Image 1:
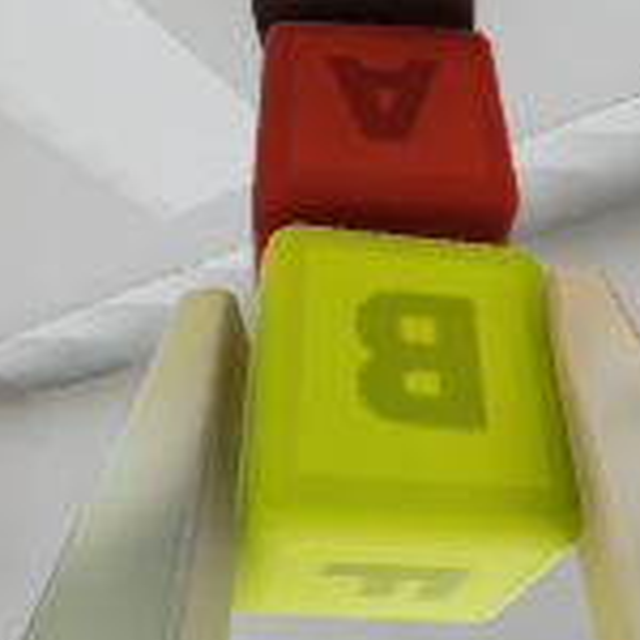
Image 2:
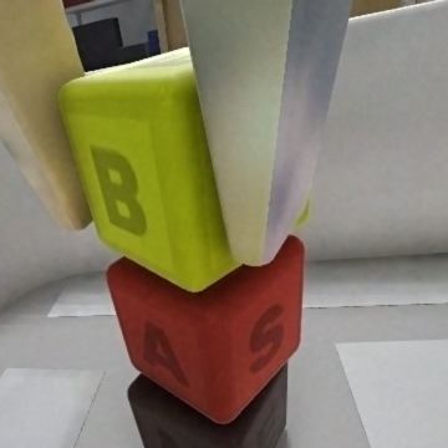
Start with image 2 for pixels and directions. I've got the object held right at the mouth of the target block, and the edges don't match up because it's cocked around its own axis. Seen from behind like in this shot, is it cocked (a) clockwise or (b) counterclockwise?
a

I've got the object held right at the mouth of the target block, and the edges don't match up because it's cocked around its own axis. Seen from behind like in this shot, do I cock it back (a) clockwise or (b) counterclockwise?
b

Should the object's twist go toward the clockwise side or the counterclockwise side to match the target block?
counterclockwise

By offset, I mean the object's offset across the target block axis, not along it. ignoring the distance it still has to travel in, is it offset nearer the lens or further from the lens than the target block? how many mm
further from the lens, 1 mm

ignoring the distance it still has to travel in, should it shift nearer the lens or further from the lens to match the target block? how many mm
nearer the lens, 1 mm

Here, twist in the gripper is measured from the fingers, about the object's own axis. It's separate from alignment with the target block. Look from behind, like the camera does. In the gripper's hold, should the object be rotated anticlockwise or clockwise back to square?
It should be rotated anticlockwise by 16 degrees.

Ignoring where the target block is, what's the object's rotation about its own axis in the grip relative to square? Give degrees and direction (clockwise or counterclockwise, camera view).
16° clockwise

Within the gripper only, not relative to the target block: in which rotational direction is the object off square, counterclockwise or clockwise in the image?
Clockwise
